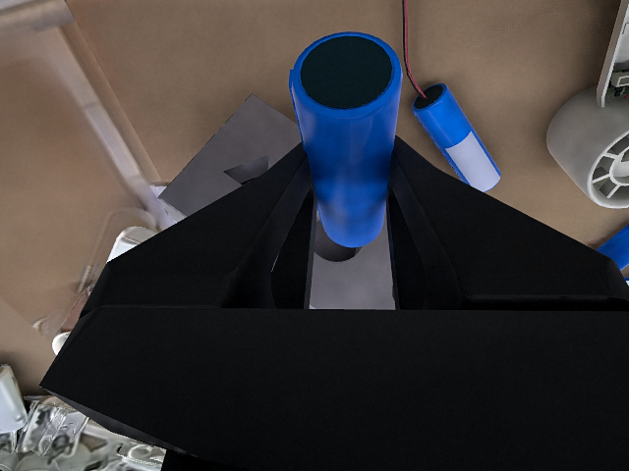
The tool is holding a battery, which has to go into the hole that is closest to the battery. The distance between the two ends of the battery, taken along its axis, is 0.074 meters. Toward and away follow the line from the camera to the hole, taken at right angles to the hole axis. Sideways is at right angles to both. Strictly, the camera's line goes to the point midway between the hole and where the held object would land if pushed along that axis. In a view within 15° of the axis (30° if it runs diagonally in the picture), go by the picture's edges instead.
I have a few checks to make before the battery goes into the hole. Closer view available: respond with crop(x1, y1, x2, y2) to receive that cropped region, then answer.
crop(270, 80, 530, 340)
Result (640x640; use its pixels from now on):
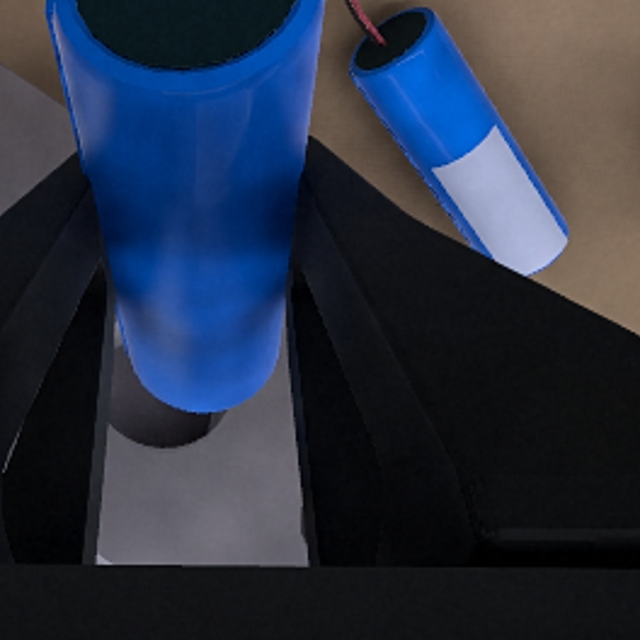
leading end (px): [201, 346]
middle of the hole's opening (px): [160, 376]
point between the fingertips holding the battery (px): [198, 185]
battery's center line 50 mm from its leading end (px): [191, 151]
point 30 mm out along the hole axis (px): [191, 322]
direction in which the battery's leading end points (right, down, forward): [0.11, 0.36, 0.93]
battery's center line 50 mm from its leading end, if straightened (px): [299, 192]
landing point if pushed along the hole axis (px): [165, 402]
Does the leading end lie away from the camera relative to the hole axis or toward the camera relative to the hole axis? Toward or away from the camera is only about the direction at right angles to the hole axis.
toward
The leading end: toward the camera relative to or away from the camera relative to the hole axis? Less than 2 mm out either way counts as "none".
toward
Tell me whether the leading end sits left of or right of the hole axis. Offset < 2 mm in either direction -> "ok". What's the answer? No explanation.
right
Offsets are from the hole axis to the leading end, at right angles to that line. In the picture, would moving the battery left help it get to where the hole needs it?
Yes
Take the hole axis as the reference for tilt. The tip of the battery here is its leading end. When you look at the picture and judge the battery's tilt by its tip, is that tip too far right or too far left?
The tip is too far right.
